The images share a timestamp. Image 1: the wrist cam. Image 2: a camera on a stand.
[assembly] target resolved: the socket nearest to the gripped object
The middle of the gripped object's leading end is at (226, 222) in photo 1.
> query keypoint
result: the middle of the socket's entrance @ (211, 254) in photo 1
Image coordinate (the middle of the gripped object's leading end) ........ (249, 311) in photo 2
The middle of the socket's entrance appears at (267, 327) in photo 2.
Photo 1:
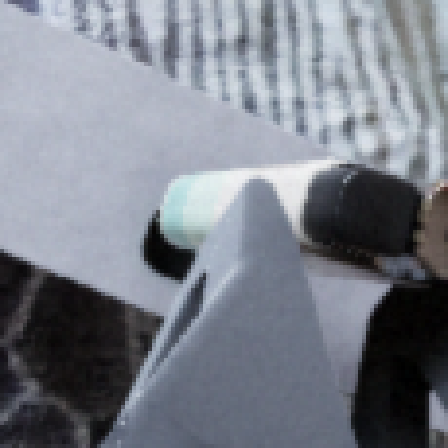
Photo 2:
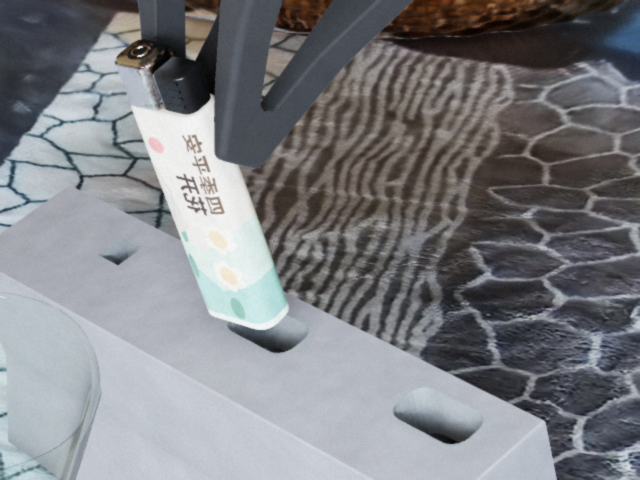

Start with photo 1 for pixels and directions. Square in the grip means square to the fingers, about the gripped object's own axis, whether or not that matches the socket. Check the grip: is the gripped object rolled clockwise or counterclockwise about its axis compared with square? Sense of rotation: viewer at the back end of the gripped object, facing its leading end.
Counterclockwise
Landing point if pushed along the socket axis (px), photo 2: (258, 341)
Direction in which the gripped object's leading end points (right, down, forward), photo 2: [0.26, 0.78, 0.56]
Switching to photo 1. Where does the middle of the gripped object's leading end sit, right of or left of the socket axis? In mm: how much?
0 mm
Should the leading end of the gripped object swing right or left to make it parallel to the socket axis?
Right
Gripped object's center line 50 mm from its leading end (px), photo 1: (333, 224)
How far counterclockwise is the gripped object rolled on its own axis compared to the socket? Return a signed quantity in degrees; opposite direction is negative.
+7
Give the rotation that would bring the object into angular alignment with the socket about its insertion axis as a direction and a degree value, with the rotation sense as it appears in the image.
clockwise 7 deg
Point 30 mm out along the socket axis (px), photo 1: (252, 259)
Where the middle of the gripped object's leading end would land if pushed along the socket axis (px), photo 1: (213, 222)
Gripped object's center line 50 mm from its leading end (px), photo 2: (193, 157)
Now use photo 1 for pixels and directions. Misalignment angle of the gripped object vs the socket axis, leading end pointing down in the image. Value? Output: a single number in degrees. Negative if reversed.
0
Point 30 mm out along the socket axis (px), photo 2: (242, 239)
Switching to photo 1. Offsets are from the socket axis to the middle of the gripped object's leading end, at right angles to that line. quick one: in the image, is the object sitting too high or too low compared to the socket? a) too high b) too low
a
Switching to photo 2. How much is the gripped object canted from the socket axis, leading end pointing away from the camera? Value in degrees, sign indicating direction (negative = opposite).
-2
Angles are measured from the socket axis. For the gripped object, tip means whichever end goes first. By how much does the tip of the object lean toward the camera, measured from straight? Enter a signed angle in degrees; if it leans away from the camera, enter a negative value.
2°
